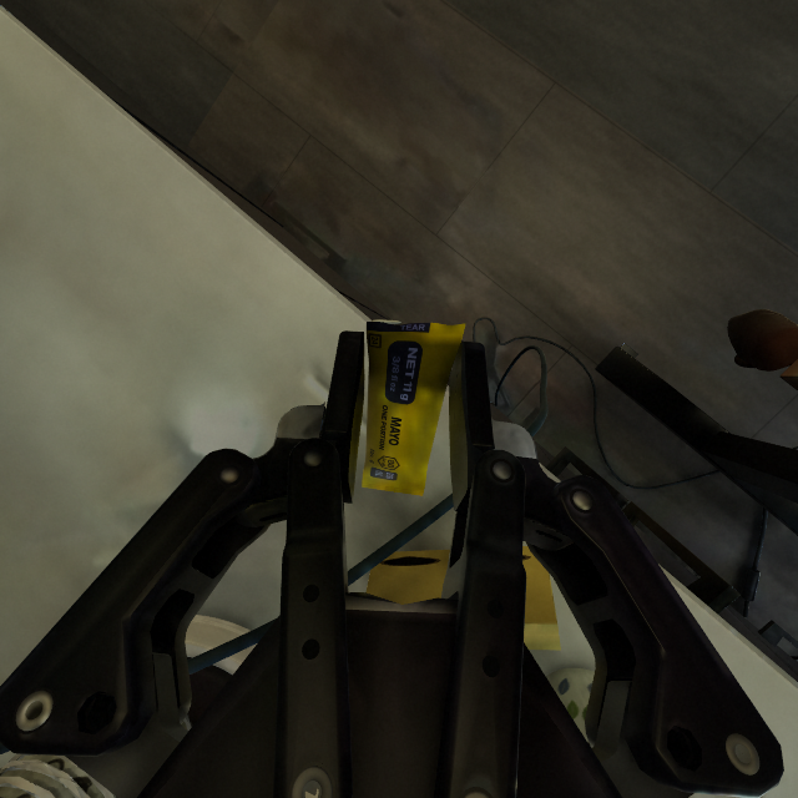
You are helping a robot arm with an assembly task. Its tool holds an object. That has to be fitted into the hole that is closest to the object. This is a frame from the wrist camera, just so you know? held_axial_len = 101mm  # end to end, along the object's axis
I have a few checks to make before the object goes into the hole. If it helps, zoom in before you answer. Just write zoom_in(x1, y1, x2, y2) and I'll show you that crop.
zoom_in(190, 320, 560, 690)
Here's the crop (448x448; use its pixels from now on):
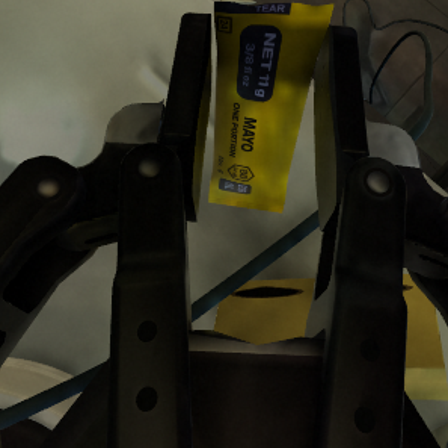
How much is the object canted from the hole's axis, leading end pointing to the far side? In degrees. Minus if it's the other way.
+19
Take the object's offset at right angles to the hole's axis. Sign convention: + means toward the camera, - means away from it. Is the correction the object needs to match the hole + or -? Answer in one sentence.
The correction is -.
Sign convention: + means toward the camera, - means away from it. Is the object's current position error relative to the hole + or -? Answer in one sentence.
The error is +.
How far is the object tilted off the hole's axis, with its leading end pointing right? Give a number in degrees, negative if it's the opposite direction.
-15
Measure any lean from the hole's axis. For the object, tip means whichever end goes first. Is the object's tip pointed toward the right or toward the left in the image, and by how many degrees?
Toward the left, 15°
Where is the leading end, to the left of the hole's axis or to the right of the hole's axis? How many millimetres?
Right, 6.3 mm
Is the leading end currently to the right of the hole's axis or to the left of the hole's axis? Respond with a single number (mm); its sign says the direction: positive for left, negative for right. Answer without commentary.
-6.3
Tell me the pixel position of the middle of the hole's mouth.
[266, 292]
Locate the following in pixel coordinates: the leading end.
[245, 207]
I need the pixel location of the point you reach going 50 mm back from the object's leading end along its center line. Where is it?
[256, 127]
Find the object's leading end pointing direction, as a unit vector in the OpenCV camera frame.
[-0.08, 0.67, 0.74]
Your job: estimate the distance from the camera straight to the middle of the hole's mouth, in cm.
24.6 cm
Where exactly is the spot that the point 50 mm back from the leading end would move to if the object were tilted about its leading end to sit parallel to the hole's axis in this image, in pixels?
[203, 108]
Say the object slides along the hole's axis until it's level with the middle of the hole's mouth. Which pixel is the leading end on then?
[281, 291]
